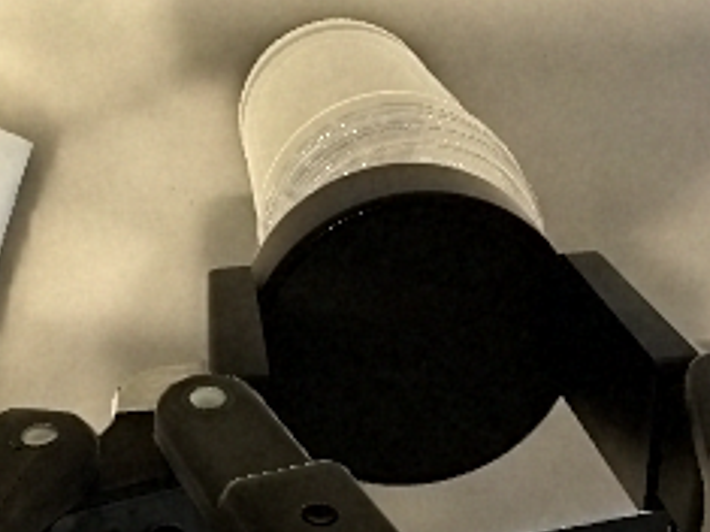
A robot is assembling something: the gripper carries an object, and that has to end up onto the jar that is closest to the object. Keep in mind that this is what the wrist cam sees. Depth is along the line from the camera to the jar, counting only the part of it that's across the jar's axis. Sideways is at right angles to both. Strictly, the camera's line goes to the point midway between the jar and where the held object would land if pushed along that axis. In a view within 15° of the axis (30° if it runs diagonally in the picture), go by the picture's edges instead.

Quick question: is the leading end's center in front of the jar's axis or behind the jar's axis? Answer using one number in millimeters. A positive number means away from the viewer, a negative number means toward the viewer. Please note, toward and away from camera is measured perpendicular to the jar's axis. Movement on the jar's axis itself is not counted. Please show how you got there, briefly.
Leading end at [398, 309], jar at [416, 272]
Gap along the axis ≈ 4.4 mm
Pushed straight on, it lands at [393, 297]
Its miss has a component of 13.3 px away from the viewer
Scale that way ≈ 5.59 px/mm
Offset = 13.3 / 5.59 = 2.4 mm
So: 2.4
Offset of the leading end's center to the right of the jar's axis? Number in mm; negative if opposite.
-5.0
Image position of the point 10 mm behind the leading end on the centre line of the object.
[411, 340]
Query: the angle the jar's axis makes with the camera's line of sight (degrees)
26°
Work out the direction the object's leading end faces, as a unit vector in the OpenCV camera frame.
[-0.05, -0.38, 0.92]
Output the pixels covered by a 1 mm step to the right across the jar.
6.3
